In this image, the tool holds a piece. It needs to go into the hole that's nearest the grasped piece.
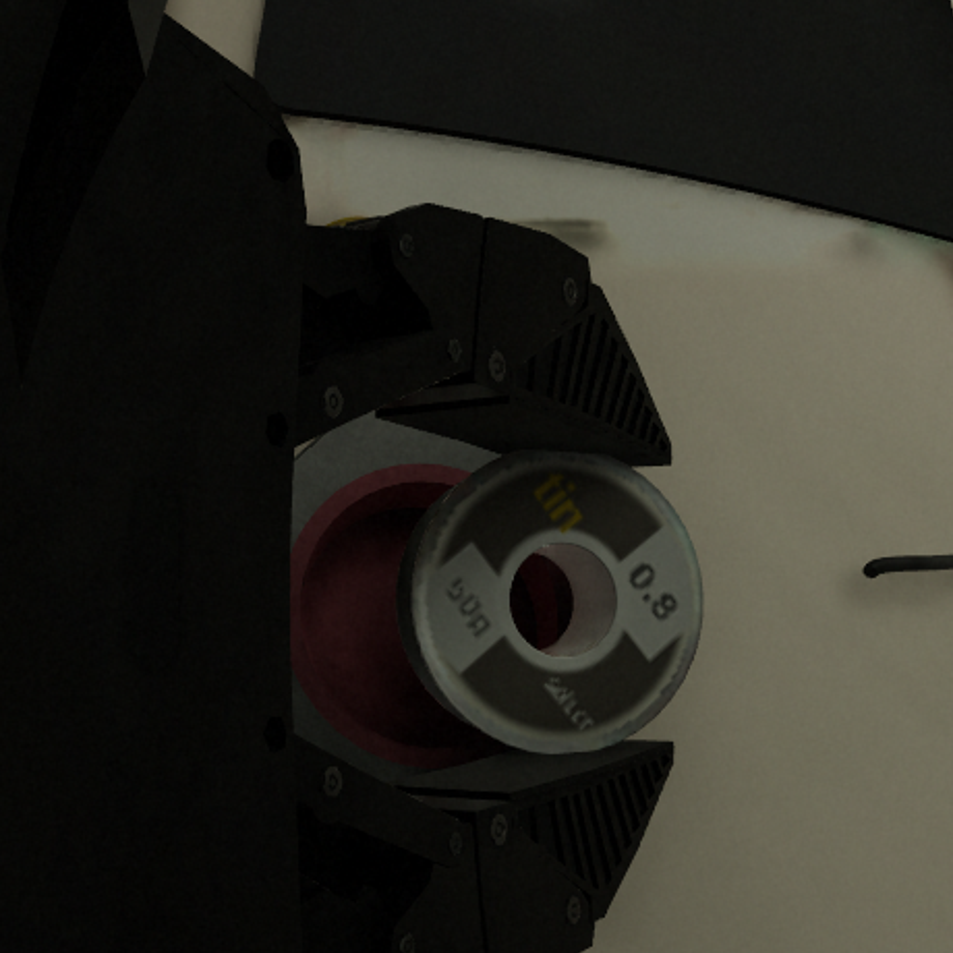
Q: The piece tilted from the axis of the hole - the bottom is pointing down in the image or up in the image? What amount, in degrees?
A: Up, 14°

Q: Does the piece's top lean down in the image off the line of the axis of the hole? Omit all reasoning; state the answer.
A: Yes
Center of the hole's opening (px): (431, 611)
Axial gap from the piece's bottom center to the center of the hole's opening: 10.4 mm
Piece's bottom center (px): (526, 602)
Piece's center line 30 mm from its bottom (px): (563, 603)
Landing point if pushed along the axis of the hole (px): (515, 613)
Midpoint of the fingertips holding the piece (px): (616, 604)
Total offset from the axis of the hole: 19.1 mm
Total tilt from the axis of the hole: 14°
